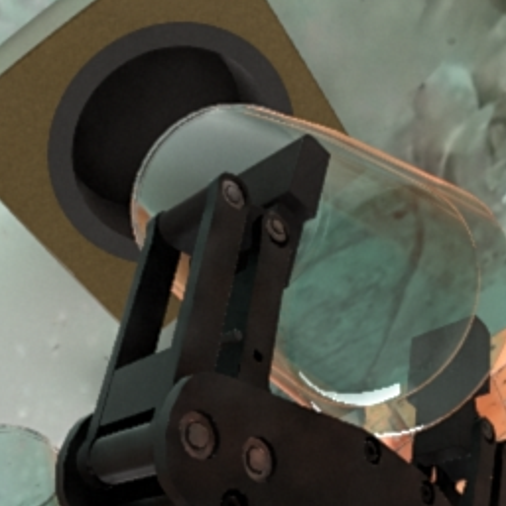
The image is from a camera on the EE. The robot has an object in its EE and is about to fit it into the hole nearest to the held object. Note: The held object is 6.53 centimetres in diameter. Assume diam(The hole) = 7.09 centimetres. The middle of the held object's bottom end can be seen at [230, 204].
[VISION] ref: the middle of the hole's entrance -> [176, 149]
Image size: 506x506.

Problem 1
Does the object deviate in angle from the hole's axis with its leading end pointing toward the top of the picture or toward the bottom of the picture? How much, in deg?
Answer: 11 degrees down
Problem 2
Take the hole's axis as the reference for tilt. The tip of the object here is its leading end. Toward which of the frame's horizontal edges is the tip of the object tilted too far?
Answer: Toward the bottom edge
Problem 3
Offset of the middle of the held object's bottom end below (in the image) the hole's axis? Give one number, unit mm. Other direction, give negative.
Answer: 12.7
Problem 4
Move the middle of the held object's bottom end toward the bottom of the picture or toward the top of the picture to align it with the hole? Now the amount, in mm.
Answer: 12.7 mm up
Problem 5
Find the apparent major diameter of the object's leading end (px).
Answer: 200
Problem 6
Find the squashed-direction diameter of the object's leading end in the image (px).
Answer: 185
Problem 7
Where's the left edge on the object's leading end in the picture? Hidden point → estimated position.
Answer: [131, 221]
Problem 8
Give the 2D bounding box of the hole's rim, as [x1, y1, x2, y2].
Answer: [71, 46, 273, 244]
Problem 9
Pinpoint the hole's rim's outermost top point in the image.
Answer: [171, 46]
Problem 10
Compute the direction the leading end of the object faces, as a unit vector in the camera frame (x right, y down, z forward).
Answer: [-0.37, -0.26, 0.89]
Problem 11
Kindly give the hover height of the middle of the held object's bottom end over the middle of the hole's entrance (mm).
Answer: 23.3
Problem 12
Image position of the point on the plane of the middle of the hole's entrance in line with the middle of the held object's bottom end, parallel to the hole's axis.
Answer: [208, 179]
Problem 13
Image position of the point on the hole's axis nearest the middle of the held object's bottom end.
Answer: [195, 172]
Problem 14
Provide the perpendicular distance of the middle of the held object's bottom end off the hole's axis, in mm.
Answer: 16.7
